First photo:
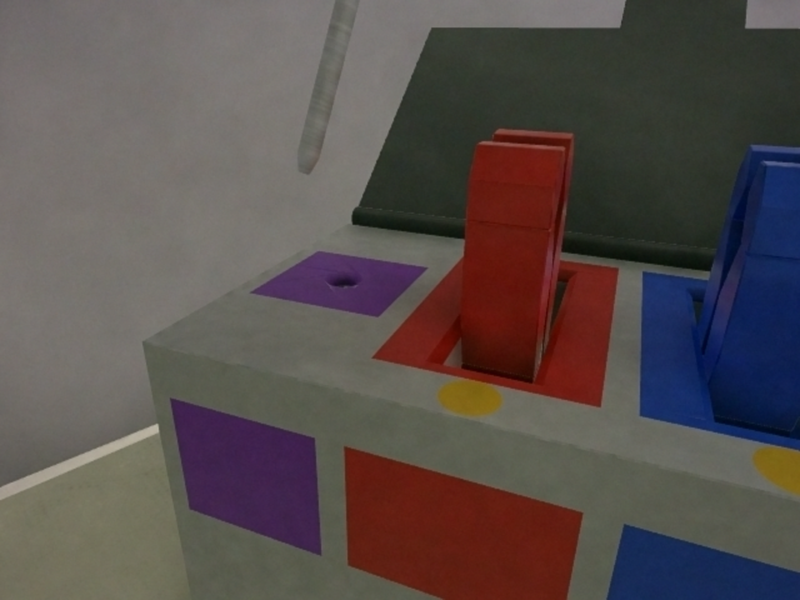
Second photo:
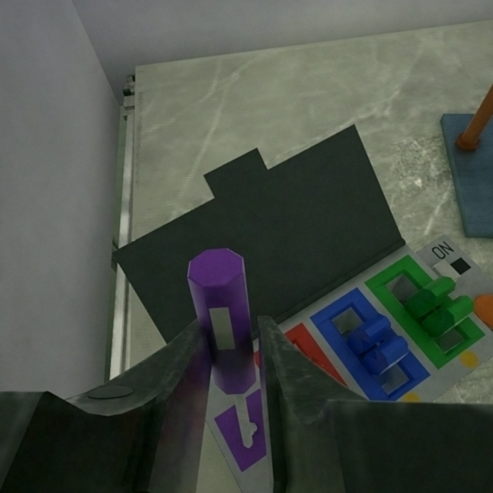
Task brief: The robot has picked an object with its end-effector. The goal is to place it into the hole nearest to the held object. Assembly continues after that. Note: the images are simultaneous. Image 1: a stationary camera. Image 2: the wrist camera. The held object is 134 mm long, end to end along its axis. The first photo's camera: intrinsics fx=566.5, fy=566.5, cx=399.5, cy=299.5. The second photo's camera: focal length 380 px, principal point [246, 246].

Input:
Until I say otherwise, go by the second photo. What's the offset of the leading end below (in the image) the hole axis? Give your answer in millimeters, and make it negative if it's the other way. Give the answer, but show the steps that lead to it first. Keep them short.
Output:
Leading end at [248, 445], hole at [251, 428]
Gap along the axis ≈ 28.1 mm
Pushed straight in, it lands at [251, 446]
Its miss has a component of 18.3 px toward the bottom of the picture
Scale that way ≈ 1.84 px/mm
Offset = 18.3 / 1.84 = 9.9 mm
Answer: 9.9
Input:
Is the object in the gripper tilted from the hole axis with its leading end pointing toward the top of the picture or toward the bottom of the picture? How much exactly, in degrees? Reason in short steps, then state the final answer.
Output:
Leading end at [248, 445]
50 mm back along its center line: [240, 399]
If it were straight, that would be at [240, 442]
The difference has a component of 42.9 px toward the top of the picture
At about 2.52 px/mm, that's 42.9 / 2.52 = 17.0 mm
Its rear end leans asin(17.0 / 50) = 20° that way, so its leading end points toward the bottom of the picture
Answer: Down, 20°
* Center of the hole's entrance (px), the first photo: [344, 279]
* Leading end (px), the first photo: [303, 173]
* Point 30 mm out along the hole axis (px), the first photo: [340, 160]
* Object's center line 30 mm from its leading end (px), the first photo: [338, 37]
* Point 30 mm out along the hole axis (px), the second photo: [247, 424]
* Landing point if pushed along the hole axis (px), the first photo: [310, 288]
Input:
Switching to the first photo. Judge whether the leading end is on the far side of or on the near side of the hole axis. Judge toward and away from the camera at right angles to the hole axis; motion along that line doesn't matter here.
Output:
Near side
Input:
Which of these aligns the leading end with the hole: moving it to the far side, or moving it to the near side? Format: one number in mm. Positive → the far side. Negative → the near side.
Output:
5.1
